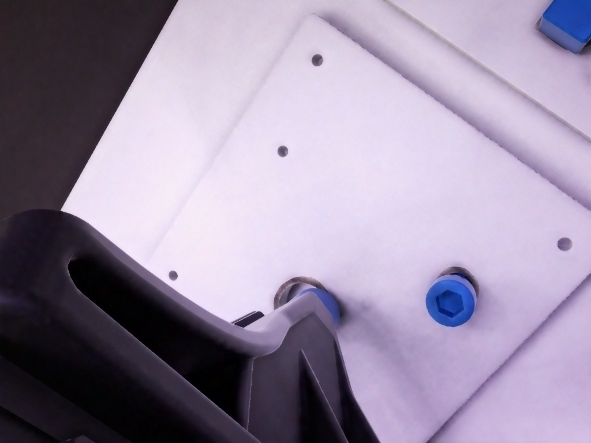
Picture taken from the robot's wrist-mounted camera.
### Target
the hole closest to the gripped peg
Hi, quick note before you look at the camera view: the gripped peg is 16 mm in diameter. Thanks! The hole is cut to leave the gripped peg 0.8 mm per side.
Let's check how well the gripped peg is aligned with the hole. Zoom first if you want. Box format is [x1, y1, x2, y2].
[240, 230, 380, 370]
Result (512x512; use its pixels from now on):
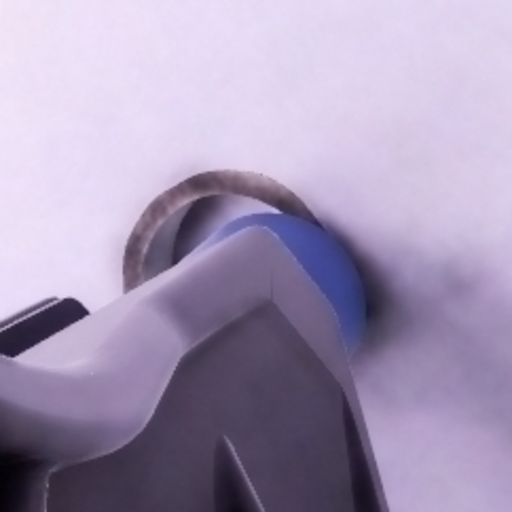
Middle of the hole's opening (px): [232, 291]
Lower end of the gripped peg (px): [277, 300]
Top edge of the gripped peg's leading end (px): [276, 211]
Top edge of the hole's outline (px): [232, 193]
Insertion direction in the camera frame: [0.35, -0.10, 0.93]
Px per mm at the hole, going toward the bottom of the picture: 10.9
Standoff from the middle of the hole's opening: 2.9 mm
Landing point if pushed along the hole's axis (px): [287, 292]
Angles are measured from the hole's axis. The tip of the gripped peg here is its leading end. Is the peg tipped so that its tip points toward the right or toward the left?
Its tip points toward the left.
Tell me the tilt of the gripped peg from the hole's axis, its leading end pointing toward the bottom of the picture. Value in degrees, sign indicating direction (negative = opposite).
-1.2
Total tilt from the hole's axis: 3.6°
